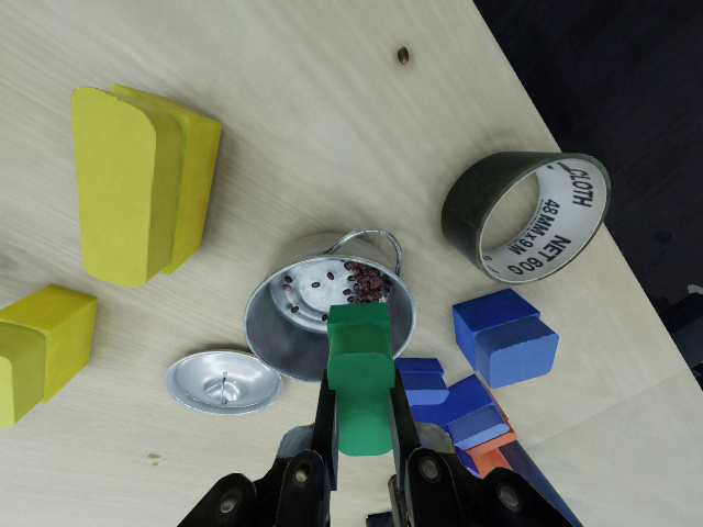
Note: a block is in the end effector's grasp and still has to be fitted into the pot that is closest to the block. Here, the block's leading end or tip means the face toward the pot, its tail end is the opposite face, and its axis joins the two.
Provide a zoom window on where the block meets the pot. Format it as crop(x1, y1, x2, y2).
crop(160, 80, 580, 500)
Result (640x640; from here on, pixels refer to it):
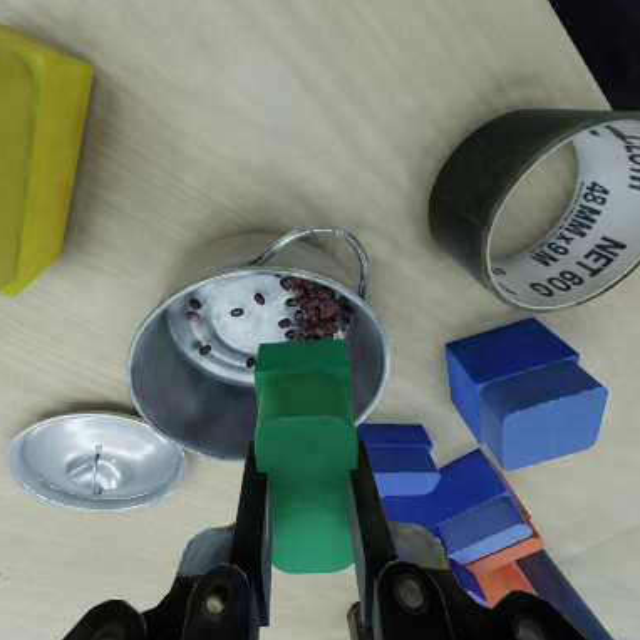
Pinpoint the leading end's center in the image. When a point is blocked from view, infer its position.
[304, 411]
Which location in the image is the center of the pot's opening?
[264, 384]
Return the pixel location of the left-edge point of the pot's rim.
[136, 399]
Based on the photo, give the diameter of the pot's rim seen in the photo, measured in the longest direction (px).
255 px
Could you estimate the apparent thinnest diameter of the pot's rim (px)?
184 px
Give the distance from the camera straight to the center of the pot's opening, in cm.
16.4 cm
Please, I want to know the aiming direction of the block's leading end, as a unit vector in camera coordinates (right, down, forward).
[0.00, -0.31, 0.95]
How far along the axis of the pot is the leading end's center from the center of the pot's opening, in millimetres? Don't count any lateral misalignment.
23.4 mm
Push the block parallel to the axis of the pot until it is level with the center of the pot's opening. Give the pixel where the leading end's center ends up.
[297, 369]
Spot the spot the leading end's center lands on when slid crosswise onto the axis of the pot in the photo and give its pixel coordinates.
[265, 427]
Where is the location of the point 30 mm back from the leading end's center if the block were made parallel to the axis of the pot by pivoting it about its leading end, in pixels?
[317, 488]
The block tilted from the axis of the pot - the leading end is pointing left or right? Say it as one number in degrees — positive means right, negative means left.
5.3
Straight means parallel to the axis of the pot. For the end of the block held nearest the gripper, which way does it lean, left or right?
left
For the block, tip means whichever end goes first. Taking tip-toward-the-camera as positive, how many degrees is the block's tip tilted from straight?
-11.5 degrees
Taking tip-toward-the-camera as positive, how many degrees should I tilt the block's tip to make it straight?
11.5 degrees
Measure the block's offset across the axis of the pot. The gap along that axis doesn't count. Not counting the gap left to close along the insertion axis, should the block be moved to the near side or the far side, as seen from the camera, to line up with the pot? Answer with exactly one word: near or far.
far
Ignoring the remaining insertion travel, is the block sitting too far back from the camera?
No.
